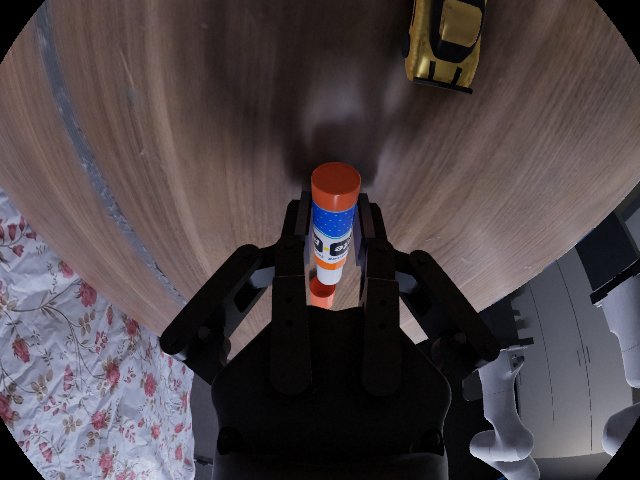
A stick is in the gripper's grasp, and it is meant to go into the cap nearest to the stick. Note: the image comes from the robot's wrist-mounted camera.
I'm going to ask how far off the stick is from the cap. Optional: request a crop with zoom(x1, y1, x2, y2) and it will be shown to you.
zoom(260, 210, 400, 350)
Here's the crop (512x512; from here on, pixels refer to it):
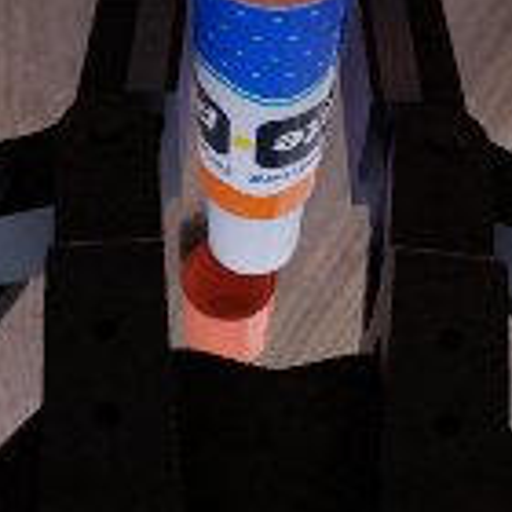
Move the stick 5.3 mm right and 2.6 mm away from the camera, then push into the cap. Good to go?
Not yet. That move goes the wrong way. Swing the stick's rear end 3.2° away from the camera, pivoting on its leading end. Shift the stick 5.3 mm left and 2.6 mm away from the camera. Then guide it straight in.
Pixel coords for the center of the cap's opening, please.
(229, 277)
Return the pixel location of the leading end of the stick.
(253, 233)
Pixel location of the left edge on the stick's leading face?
(208, 231)
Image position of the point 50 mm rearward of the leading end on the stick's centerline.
(262, 118)
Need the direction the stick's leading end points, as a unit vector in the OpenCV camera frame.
[0.00, 0.54, 0.84]
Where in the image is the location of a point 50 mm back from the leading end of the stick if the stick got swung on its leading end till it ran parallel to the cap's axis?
(262, 105)
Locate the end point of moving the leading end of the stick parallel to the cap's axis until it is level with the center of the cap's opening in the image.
(249, 287)
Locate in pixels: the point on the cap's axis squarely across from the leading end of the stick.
(230, 222)
